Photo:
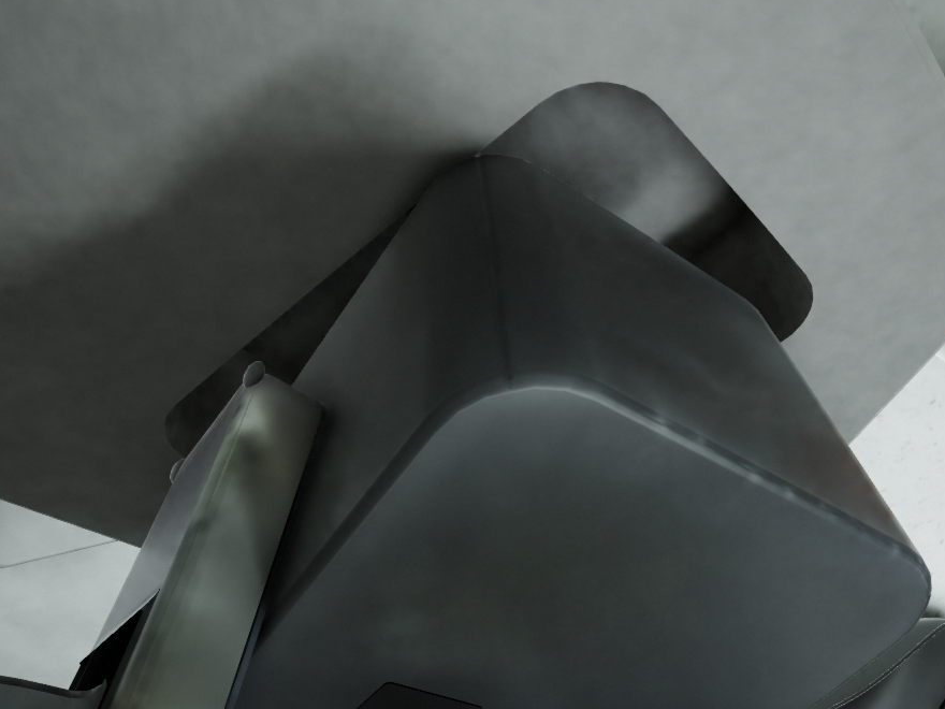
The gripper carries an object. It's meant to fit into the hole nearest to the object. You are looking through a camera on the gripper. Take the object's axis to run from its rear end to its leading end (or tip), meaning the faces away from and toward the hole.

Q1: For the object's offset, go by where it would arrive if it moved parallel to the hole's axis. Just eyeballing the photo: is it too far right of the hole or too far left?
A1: It's too far left.
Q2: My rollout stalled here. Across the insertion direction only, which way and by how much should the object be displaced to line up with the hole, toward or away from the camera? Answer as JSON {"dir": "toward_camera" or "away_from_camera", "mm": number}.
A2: {"dir": "toward_camera", "mm": 5.7}
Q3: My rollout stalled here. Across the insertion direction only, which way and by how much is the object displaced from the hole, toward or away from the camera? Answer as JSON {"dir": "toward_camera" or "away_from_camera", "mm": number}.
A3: {"dir": "away_from_camera", "mm": 5.7}
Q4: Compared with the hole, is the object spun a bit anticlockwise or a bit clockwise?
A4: anticlockwise
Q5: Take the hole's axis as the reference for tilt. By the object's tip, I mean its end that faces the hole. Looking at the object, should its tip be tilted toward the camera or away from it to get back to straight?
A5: toward
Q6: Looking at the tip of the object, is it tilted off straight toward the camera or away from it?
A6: Away
